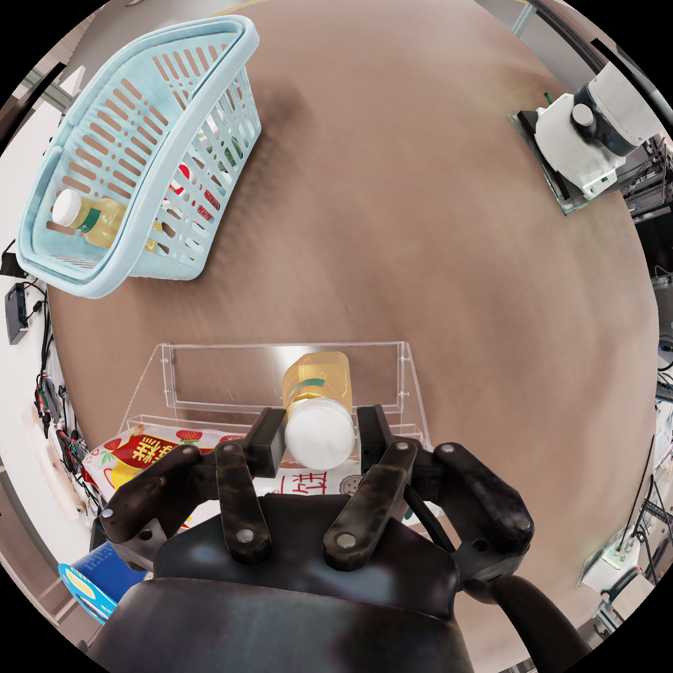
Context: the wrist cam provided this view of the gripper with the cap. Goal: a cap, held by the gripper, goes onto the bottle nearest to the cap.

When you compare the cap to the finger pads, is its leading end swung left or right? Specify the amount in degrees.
0°

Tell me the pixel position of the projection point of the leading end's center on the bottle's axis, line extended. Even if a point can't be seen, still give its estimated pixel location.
[306, 428]

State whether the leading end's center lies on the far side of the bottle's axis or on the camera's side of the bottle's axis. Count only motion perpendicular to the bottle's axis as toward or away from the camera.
camera's side

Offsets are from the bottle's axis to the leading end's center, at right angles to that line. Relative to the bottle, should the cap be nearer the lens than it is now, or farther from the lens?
Farther

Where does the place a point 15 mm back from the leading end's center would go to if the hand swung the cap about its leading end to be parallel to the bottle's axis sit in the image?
[319, 438]

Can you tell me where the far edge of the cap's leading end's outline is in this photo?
[313, 456]

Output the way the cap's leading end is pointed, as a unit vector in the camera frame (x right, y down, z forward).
[0.02, -0.05, 1.00]

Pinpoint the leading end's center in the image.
[321, 428]

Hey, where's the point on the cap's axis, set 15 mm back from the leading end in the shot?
[319, 439]

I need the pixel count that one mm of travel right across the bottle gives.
1.6

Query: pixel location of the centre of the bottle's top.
[308, 424]

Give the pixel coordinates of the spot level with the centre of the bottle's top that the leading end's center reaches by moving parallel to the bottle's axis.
[322, 424]

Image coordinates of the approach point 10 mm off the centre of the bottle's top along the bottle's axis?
[306, 429]

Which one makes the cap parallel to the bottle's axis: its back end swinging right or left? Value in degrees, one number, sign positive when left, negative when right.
0
